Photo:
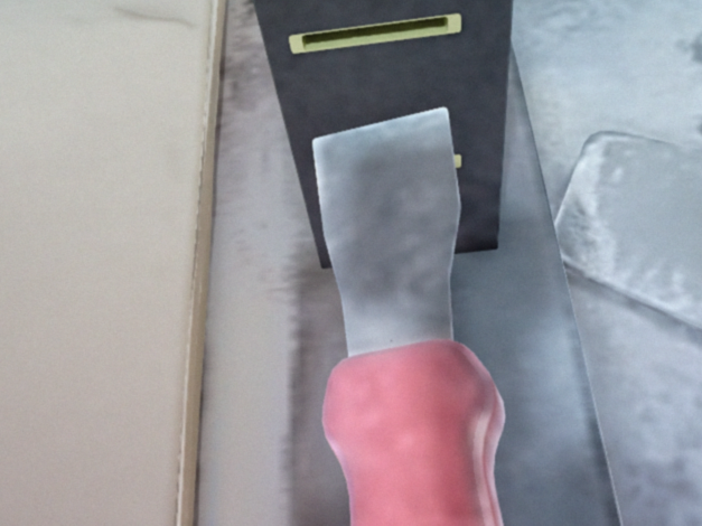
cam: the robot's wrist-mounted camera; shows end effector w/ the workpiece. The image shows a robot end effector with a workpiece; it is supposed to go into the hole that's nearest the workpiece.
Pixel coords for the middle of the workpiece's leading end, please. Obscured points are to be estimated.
(378, 123)
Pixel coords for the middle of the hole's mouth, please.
(375, 33)
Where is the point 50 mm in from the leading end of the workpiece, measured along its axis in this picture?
(403, 331)
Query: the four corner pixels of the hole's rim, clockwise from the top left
(301, 35), (448, 16), (448, 32), (304, 50)
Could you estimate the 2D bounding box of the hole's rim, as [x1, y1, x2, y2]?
[301, 16, 448, 50]
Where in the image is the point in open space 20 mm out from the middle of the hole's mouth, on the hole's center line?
(382, 99)
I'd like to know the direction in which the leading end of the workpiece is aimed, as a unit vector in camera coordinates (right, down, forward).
[-0.06, -0.78, 0.62]
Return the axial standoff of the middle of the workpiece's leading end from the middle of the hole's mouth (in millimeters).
24.3 mm
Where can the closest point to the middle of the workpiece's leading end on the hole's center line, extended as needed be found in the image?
(384, 114)
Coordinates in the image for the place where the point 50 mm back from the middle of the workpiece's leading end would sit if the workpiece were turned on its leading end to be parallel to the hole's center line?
(402, 336)
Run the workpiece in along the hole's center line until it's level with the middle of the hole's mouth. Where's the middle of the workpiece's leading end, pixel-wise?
(369, 43)
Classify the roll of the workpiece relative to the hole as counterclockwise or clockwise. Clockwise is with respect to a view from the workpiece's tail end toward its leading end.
Counterclockwise
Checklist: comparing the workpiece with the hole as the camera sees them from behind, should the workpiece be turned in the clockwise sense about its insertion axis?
Yes
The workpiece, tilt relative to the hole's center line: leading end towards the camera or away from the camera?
Away
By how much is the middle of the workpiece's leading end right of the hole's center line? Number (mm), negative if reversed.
-1.5
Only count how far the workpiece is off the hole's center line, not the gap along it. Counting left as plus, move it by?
-1.5 mm
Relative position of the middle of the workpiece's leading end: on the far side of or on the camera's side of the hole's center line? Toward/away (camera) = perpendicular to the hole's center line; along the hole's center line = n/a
Far side
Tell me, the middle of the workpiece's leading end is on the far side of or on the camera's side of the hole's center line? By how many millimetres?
Far side, 2.6 mm
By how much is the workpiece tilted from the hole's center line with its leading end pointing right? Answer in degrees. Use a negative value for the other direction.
0
